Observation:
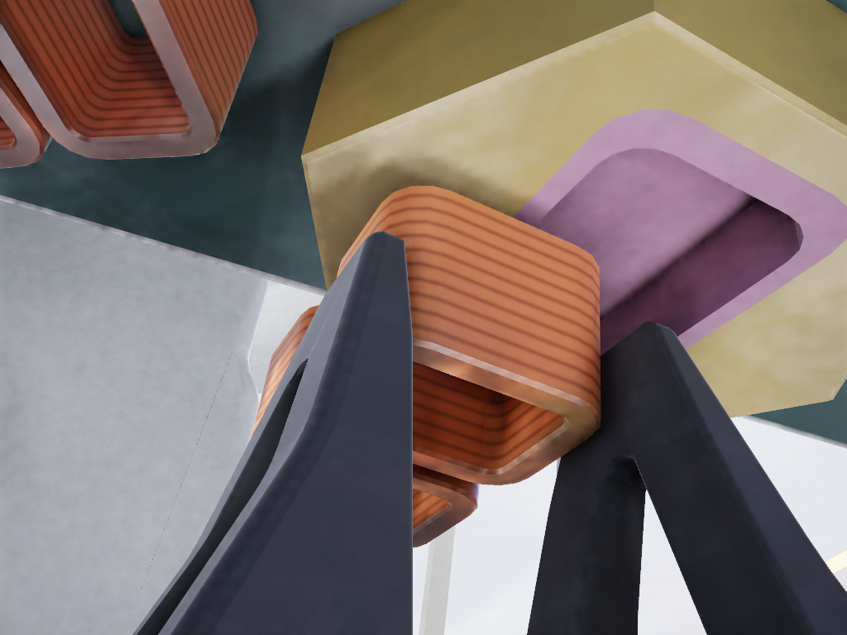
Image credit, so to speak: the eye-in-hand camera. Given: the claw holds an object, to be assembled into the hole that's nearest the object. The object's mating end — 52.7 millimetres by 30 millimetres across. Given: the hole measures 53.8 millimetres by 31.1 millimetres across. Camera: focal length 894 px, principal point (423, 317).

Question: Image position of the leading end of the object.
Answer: (418, 322)
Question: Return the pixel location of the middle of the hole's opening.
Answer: (597, 295)
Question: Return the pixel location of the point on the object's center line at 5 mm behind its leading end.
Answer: (414, 351)
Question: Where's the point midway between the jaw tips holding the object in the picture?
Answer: (500, 307)
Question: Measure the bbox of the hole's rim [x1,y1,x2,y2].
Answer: [416, 130, 826, 406]
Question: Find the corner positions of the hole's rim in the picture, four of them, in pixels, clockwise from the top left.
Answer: (416, 341), (630, 130), (826, 235), (575, 406)
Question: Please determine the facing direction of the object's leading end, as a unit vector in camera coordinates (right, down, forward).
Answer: [0.11, -0.80, 0.59]
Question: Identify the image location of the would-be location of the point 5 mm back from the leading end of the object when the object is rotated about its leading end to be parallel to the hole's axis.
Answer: (414, 351)
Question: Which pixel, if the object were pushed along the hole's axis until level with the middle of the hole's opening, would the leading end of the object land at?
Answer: (425, 280)
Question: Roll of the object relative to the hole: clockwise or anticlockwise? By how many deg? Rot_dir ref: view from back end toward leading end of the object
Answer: anticlockwise, 1.0°
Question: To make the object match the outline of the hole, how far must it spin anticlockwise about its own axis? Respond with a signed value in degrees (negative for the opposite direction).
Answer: -1.0
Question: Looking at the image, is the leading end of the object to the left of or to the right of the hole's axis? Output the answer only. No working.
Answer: left
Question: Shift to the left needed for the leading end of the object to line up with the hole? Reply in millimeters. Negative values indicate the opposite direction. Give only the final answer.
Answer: -25.0
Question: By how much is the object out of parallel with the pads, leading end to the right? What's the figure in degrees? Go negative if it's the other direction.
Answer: 0.1
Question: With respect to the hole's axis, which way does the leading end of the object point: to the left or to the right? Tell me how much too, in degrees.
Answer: left, 0.7°
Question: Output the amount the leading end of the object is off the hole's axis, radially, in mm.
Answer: 25.0 mm
